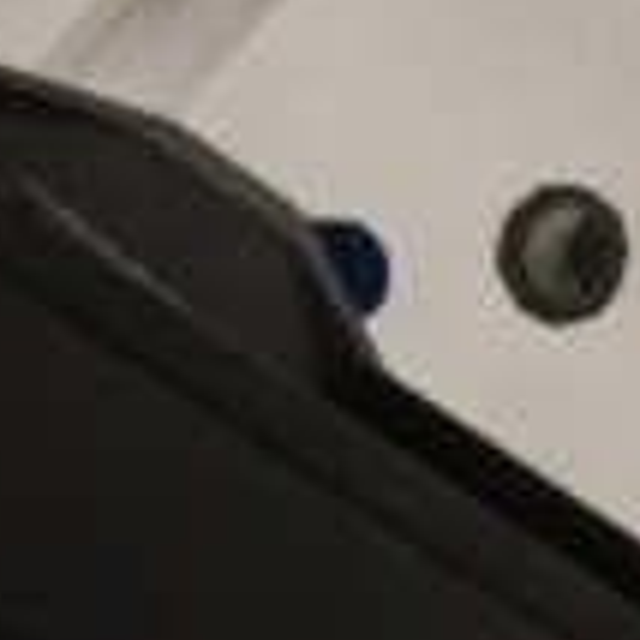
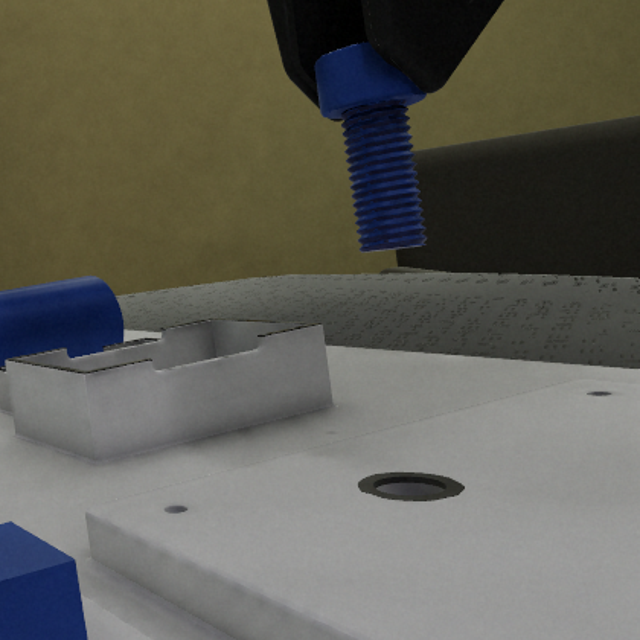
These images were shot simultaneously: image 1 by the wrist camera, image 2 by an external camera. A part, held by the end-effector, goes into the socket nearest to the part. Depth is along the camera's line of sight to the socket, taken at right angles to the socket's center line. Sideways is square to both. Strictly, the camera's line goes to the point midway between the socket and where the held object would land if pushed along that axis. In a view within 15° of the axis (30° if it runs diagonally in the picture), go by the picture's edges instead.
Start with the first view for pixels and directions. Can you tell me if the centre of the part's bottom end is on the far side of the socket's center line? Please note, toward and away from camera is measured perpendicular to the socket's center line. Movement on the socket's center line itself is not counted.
Yes

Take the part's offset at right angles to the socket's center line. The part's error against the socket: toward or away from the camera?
Away

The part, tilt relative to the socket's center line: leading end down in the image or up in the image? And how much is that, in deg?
Up, 1°

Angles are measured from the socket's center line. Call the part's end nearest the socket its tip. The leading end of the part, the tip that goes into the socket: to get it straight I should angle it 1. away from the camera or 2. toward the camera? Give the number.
2

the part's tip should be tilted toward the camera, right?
yes

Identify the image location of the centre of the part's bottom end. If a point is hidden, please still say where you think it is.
(341, 272)

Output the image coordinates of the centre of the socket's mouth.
(561, 254)

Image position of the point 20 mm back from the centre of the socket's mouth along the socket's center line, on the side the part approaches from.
(450, 253)

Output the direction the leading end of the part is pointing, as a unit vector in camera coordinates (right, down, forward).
[0.51, -0.05, 0.86]

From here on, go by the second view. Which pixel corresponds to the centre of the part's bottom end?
(393, 248)

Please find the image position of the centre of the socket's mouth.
(409, 485)

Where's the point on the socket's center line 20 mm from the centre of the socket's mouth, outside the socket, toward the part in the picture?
(391, 347)

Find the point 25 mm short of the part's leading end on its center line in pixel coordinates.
(369, 72)

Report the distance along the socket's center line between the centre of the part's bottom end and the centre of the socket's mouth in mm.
34 mm

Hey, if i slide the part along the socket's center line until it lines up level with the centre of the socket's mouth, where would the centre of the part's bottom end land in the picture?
(424, 488)

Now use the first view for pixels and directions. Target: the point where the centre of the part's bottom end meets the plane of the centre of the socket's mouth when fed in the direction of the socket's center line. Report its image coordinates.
(546, 272)
